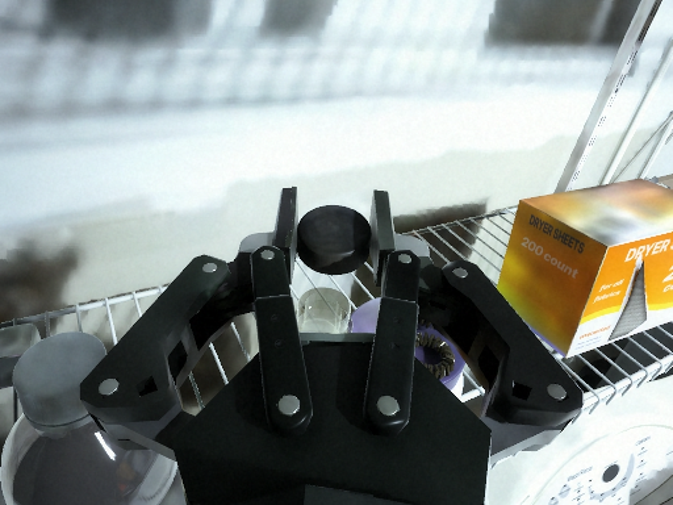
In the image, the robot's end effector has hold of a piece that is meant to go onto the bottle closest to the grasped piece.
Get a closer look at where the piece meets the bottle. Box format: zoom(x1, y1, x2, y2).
zoom(260, 210, 410, 360)
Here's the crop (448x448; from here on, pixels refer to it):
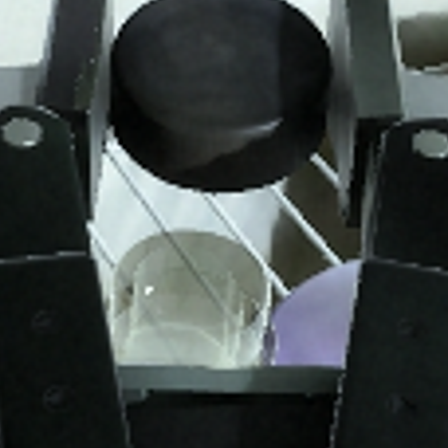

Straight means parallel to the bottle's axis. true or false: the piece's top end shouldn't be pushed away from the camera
false

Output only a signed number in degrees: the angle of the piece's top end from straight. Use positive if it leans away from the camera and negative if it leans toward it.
-10

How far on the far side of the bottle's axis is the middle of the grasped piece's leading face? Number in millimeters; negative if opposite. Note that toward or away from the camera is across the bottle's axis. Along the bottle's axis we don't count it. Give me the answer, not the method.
-2.0

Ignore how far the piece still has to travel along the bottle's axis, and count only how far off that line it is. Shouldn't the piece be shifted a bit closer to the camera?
No

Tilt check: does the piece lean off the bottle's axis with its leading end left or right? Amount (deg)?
right, 4°

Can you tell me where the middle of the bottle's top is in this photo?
(193, 277)

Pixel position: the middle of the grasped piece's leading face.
(218, 112)

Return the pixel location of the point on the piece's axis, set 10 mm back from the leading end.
(221, 60)

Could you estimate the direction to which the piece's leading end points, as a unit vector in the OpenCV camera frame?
[-0.04, 0.69, 0.72]

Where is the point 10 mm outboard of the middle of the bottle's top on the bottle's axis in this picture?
(200, 228)

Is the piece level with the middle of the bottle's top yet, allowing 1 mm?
no

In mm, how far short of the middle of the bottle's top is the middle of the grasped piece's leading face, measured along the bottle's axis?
33.2 mm

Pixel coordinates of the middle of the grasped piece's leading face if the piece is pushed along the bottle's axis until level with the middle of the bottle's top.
(193, 286)

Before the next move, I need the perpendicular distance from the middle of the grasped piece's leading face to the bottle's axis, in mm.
2.0 mm
